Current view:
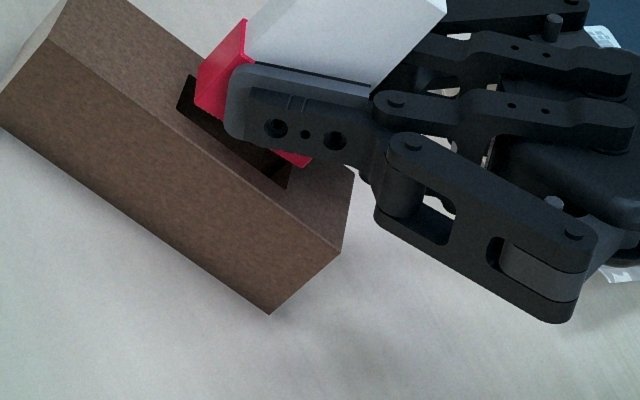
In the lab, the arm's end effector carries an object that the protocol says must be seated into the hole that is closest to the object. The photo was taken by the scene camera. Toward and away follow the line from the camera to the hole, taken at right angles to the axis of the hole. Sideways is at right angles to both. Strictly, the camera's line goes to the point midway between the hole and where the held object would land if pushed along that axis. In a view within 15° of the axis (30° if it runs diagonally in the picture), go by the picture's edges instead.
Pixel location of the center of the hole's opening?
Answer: (237, 131)
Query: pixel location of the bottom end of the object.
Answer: (250, 117)
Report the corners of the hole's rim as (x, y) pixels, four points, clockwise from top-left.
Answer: (188, 73), (295, 153), (286, 191), (175, 109)
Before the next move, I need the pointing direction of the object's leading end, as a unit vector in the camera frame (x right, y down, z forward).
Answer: [-0.62, 0.58, 0.53]
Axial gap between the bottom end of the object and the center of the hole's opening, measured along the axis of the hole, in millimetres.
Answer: 6.3 mm
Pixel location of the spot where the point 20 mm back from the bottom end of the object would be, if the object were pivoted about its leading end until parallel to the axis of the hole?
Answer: (293, 74)
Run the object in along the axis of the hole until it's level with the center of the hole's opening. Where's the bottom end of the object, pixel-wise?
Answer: (237, 131)
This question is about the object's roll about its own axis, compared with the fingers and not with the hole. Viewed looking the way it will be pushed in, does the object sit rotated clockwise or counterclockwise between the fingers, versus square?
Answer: counterclockwise
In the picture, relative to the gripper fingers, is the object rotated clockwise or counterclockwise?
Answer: It's rotated counterclockwise.
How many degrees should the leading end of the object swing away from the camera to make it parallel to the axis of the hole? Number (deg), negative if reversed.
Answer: 0
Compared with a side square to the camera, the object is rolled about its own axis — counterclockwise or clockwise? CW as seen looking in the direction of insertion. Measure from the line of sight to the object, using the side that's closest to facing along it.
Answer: Counterclockwise
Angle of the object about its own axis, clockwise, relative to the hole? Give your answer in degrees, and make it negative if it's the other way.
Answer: -9
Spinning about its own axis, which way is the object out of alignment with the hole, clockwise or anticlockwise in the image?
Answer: It's out anticlockwise.
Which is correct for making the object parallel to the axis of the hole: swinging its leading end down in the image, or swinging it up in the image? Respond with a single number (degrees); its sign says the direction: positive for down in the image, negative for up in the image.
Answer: -1
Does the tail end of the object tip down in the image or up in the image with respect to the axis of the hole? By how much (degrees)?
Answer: 1° up
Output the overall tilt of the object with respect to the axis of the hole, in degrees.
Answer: 1
